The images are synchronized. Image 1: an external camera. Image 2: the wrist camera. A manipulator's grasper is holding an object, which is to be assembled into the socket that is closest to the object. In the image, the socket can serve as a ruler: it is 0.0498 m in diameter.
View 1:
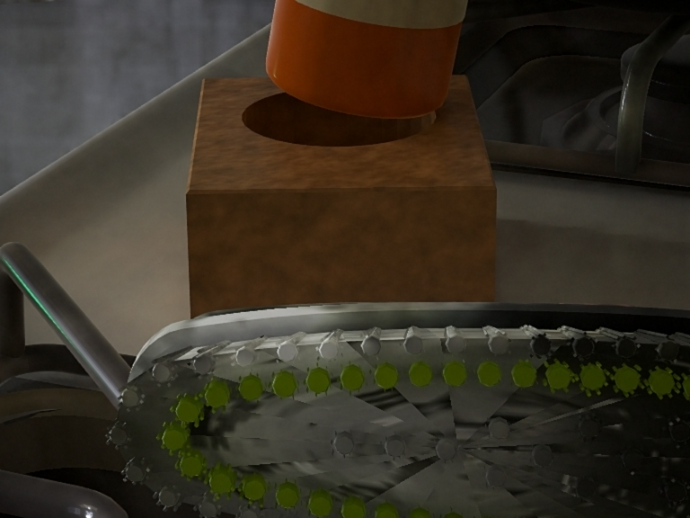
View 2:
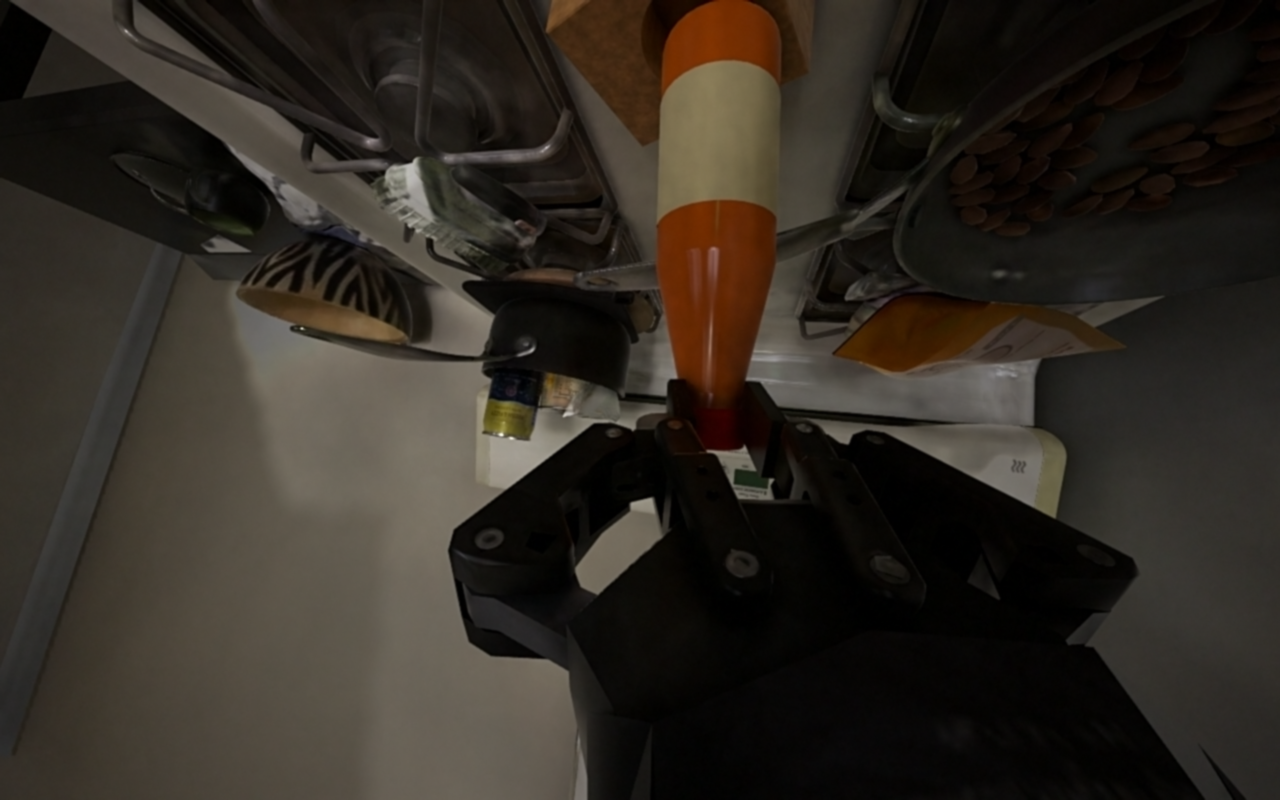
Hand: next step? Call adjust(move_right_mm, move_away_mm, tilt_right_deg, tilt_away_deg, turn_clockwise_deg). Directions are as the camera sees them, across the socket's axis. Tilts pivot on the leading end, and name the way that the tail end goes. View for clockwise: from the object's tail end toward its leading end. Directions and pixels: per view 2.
adjust(-9.1, 1.1, -6, -9, 0)
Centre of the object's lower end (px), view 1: (354, 91)
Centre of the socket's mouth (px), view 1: (338, 115)
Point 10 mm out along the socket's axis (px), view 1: (338, 77)
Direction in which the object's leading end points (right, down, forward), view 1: [-0.17, 0.91, 0.37]
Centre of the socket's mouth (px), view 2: (699, 42)
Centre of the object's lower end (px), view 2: (720, 49)
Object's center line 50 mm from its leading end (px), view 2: (717, 168)
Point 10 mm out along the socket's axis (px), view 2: (696, 62)
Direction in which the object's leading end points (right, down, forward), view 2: [0.03, -1.00, 0.02]
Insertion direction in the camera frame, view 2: [0.14, -0.98, 0.16]
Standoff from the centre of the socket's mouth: 4.0 mm
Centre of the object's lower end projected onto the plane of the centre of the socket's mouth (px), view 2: (721, 41)
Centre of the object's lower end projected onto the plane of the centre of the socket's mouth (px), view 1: (354, 105)
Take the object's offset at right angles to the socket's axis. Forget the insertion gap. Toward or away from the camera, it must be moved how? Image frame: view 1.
Toward the camera
